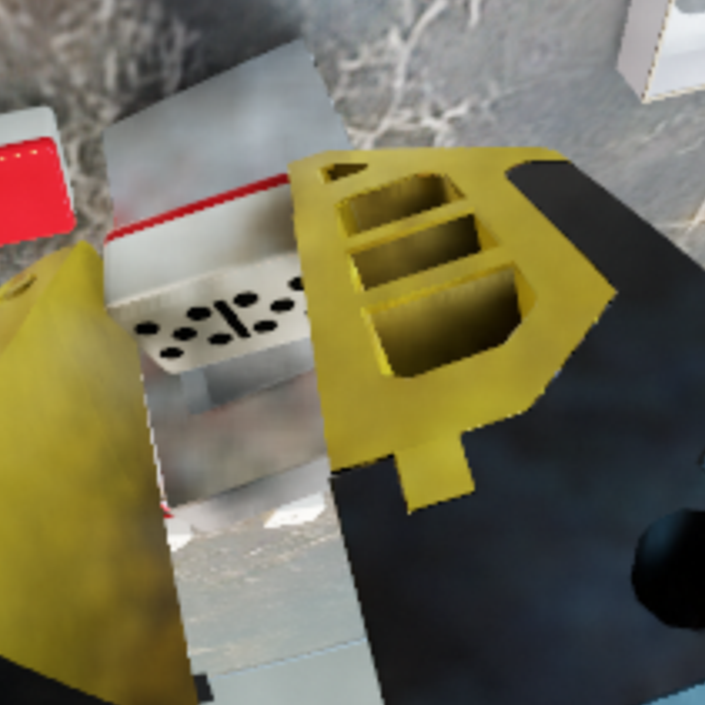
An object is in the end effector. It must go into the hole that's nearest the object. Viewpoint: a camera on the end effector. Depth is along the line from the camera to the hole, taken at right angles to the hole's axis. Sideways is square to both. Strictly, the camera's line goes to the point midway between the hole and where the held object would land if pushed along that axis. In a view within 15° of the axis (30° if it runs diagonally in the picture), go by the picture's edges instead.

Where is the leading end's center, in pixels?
(253, 315)
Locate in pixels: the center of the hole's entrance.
(267, 335)
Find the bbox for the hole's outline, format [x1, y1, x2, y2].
[170, 255, 377, 417]
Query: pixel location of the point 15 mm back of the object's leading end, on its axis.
(216, 264)
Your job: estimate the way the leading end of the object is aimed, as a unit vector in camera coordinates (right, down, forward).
[0.29, 0.46, 0.84]
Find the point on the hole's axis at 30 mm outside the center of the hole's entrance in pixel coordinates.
(193, 245)
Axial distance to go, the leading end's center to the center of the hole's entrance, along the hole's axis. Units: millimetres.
13.3 mm
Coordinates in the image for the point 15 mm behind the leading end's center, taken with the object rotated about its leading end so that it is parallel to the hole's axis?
(214, 267)
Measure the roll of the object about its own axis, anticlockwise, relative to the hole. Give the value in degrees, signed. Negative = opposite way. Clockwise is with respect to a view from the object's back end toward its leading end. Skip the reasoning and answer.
-6.5
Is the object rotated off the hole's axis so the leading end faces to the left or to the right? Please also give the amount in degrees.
1.8 degrees left
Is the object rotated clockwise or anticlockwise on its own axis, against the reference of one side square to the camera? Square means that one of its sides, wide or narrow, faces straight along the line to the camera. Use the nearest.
clockwise
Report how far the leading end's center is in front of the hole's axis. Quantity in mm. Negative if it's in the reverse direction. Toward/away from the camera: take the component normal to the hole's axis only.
4.0
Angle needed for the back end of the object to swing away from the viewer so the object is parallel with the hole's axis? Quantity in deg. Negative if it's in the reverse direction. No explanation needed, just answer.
-0.6
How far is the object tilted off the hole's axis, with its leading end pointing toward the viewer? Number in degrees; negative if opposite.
0.6
